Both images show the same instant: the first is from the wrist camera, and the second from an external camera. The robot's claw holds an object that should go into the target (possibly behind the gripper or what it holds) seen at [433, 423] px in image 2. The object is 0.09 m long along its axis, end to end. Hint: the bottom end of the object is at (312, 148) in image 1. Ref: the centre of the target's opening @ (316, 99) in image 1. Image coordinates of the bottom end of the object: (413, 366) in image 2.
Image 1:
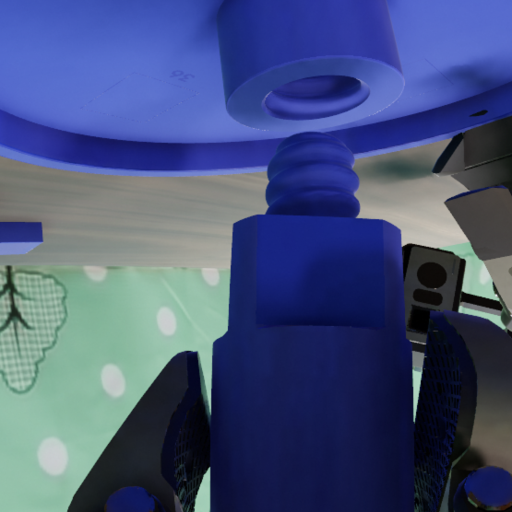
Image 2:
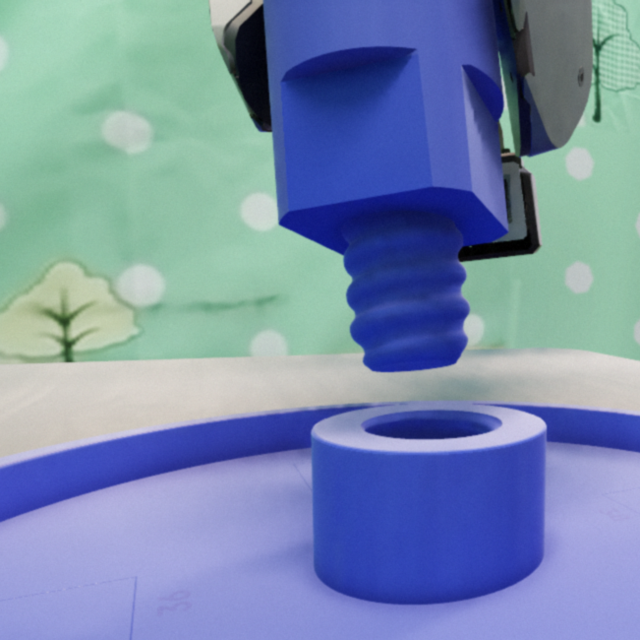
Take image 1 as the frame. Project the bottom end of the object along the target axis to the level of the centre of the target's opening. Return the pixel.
(305, 106)
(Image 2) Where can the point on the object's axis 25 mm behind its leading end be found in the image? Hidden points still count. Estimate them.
(402, 234)
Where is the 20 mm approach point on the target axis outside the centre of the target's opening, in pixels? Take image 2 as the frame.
(433, 318)
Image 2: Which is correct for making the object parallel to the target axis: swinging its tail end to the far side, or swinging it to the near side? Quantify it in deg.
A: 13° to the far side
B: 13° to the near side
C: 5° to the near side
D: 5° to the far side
B
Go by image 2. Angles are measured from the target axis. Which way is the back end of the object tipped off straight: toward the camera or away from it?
The back end is tipped away from the camera.
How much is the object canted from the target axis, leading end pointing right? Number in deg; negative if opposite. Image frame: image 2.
5
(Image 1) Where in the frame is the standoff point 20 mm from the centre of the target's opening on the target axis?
(329, 176)
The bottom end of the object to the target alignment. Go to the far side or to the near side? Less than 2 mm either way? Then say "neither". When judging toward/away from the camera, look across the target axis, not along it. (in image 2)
far side
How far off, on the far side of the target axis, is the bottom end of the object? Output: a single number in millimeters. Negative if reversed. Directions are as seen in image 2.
-2.9
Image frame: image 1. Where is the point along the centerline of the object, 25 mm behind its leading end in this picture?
(312, 243)
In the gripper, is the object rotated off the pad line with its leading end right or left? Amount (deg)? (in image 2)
right, 1°
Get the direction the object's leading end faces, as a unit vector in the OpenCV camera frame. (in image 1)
[0.00, -0.98, 0.18]
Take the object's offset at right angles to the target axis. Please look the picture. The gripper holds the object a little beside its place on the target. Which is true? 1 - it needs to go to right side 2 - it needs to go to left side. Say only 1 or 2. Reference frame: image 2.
1
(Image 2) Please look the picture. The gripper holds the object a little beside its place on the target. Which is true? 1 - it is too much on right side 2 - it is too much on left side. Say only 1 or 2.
2
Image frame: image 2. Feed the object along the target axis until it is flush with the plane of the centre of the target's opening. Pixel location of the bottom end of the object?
(414, 427)
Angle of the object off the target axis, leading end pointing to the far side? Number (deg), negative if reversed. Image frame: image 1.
12
